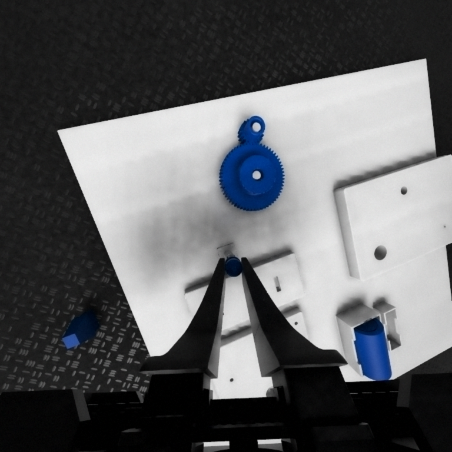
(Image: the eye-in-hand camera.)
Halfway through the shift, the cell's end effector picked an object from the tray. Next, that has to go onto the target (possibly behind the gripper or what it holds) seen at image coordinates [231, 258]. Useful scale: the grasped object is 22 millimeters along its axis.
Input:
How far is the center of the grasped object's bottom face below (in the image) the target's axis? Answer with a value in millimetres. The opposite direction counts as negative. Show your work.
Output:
Leading end at [232, 264], target at [231, 258]
Gap along the axis ≈ 4.1 mm
Pushed straight on, it lands at [231, 263]
Its miss has a component of 4.9 px down in the image
Scale that way ≈ 1.09 px/mm
Offset = 4.9 / 1.09 = 4.5 mm
Answer: +4.5

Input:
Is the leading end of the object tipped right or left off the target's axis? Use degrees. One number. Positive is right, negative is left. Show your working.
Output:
Leading end at [232, 264]
20 mm back along its center line: [234, 269]
If it were straight, that would be at [238, 273]
The difference has a component of 4.1 px left
At about 1.3 px/mm, that's 4.1 / 1.3 = 3.2 mm
Its back end leans asin(3.2 / 20) = 9° that way, so its leading end points right
Answer: +9

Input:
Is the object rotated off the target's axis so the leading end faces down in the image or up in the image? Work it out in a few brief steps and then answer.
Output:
Leading end at [232, 264]
20 mm back along its center line: [234, 269]
If it were straight, that would be at [238, 273]
The difference has a component of 3.7 px up in the image
At about 1.29 px/mm, that's 3.7 / 1.29 = 2.9 mm
Its back end leans asin(2.9 / 20) = 8° that way, so its leading end points down in the image
Answer: down
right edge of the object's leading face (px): [241, 264]
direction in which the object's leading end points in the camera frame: [-0.02, 0.06, 1.00]
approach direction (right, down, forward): [-0.18, -0.09, 0.98]
